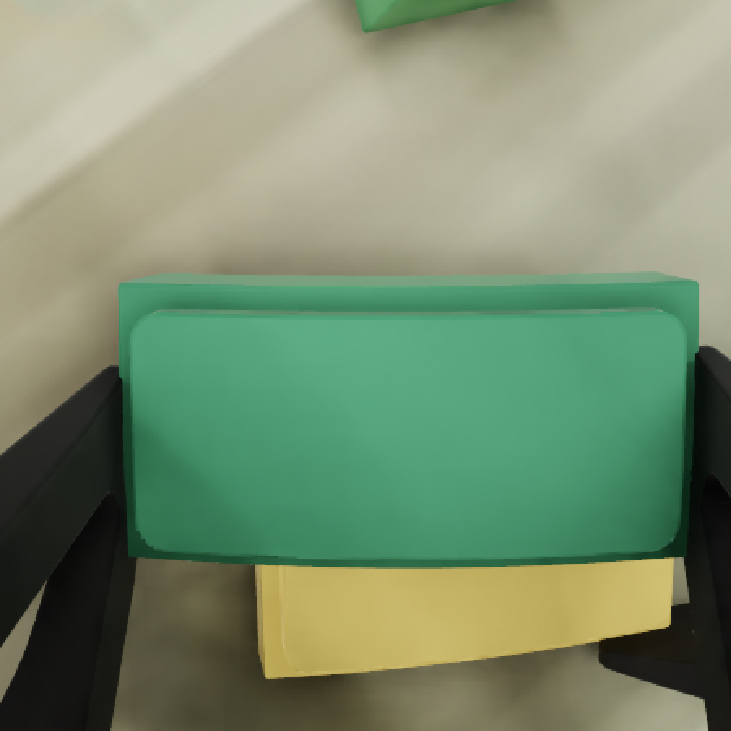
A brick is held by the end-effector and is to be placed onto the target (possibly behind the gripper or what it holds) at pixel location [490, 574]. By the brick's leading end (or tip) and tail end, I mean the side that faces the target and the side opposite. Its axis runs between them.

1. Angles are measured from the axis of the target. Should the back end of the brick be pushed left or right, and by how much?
Right, 13°
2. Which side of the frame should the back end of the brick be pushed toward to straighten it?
Right
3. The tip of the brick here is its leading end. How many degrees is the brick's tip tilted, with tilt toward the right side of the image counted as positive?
13°
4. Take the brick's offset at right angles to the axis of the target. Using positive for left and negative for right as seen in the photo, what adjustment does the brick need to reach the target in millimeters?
-14.0 mm
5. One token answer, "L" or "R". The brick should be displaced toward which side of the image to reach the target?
R
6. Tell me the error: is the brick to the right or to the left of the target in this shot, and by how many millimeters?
To the left, 14.0 millimeters
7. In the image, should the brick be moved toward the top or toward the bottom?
Bottom
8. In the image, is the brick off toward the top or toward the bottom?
Top
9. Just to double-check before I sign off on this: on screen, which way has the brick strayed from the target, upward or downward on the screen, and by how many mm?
Upward, 27.8 mm
